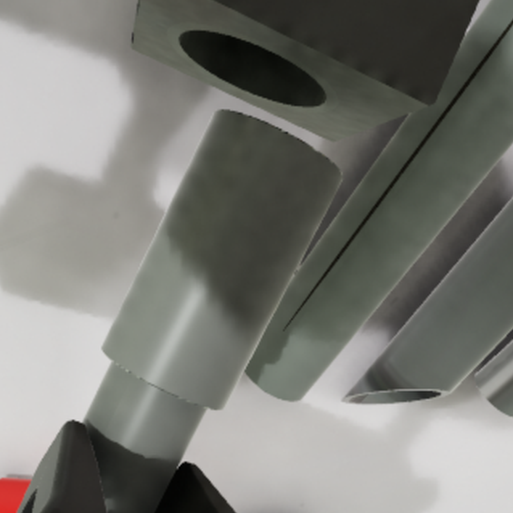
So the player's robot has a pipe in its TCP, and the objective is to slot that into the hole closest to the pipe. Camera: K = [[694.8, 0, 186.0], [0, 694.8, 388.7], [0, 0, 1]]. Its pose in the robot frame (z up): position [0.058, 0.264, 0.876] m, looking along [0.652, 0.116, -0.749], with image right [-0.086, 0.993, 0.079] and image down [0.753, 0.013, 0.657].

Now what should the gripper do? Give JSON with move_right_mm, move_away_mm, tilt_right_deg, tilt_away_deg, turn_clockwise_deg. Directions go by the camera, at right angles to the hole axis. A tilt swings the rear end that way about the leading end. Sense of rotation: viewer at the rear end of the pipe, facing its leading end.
{"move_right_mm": -9.8, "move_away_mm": 10.2, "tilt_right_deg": 5, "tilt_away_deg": 0, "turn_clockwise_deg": 0}

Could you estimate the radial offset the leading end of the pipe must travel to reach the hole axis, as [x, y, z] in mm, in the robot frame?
[3.0, -7.8, -11.4]

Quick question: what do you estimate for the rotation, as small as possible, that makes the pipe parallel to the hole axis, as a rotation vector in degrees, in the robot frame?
[-2, 0, 4]

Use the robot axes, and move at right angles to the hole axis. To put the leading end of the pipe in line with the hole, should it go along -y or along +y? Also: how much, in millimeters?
7.8 mm -y
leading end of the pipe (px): (278, 146)
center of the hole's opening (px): (252, 71)
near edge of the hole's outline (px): (258, 45)
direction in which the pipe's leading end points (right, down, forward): [0.45, -0.88, -0.15]
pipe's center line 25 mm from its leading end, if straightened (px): (226, 274)
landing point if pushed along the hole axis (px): (306, 76)
